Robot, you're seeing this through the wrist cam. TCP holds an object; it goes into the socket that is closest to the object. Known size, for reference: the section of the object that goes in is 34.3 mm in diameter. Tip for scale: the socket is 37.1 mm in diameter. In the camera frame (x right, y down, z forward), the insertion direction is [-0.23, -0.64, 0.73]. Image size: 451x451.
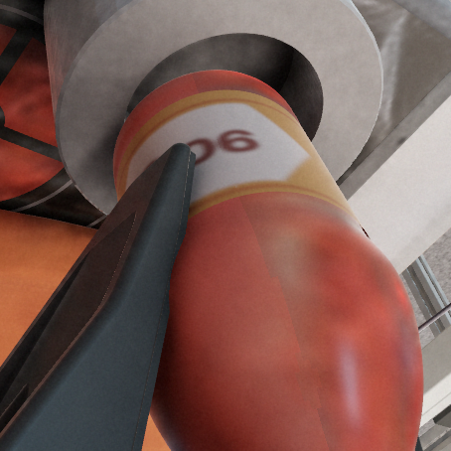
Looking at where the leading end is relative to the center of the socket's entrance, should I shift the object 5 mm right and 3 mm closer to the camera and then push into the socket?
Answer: No. Swing the object's back end 13 degrees farther from the camera, pivoting on its leading end. Then make that move, and slide it straight in.

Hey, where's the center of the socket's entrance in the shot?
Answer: (226, 121)

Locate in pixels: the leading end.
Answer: (208, 154)

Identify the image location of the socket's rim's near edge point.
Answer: (199, 39)

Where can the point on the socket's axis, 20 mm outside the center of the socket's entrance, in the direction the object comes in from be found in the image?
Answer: (253, 196)

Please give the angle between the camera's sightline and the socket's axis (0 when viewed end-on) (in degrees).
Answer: 40 degrees

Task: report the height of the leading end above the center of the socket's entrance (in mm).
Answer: 4 mm

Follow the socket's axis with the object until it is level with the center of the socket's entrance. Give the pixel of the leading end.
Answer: (204, 141)
